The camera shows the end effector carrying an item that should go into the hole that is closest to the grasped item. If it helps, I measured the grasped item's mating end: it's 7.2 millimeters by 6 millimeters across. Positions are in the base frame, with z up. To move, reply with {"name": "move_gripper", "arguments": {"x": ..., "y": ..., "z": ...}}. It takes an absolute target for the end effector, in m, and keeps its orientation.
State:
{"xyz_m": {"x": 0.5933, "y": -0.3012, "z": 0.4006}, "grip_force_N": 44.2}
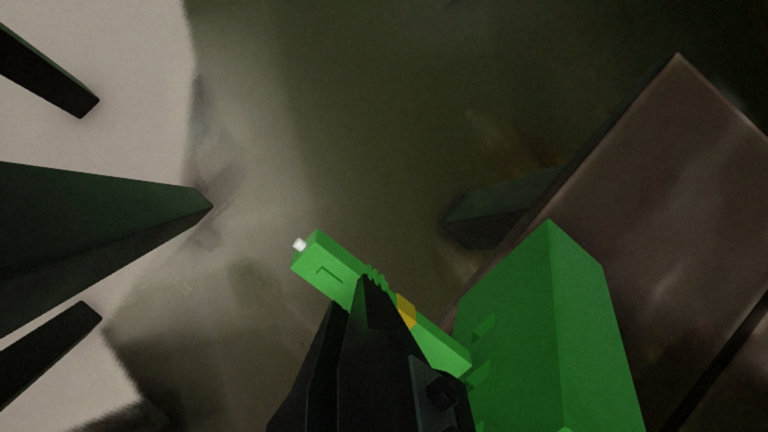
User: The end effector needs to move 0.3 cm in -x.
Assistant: {"name": "move_gripper", "arguments": {"x": 0.5903, "y": -0.3012, "z": 0.4006}}
